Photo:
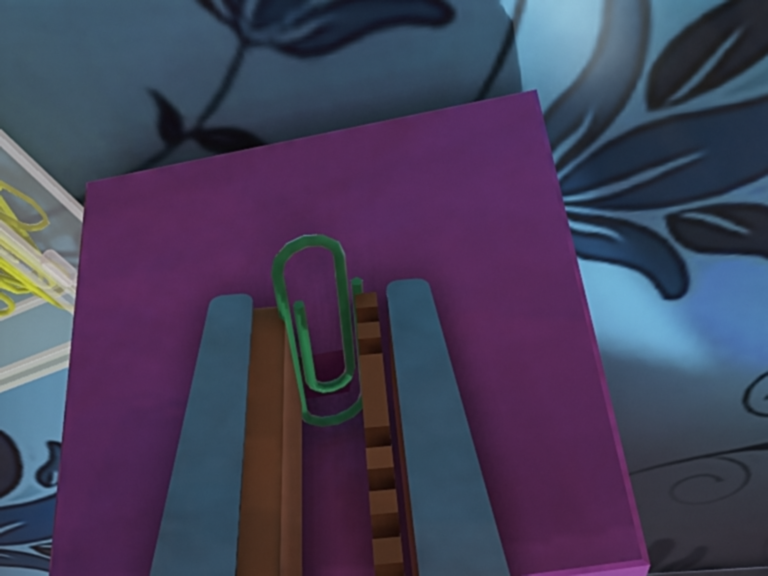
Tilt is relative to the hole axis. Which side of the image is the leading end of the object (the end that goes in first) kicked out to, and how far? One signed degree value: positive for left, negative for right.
9°
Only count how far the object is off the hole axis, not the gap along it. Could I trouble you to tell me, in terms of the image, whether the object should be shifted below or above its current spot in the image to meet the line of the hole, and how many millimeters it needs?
Above, 6.1 mm
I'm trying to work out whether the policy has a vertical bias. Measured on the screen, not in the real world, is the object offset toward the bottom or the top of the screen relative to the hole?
Bottom
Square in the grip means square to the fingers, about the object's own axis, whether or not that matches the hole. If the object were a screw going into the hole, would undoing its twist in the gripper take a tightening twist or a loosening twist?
It would take a tightening twist of 14 degrees.
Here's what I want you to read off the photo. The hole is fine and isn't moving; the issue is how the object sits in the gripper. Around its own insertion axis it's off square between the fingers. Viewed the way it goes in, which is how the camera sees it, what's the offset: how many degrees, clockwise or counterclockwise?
14 degrees counterclockwise
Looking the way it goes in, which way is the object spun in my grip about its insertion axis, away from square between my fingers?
Counterclockwise
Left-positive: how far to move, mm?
4.8 mm
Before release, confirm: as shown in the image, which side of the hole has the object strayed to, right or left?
Right
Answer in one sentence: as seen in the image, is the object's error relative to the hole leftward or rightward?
Its error is rightward.
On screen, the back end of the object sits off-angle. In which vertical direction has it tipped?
Up
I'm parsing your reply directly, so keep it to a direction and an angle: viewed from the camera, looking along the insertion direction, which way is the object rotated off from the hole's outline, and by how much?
counterclockwise 15°
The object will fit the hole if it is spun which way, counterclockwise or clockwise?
clockwise
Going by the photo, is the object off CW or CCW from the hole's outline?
It's off 15° CCW.
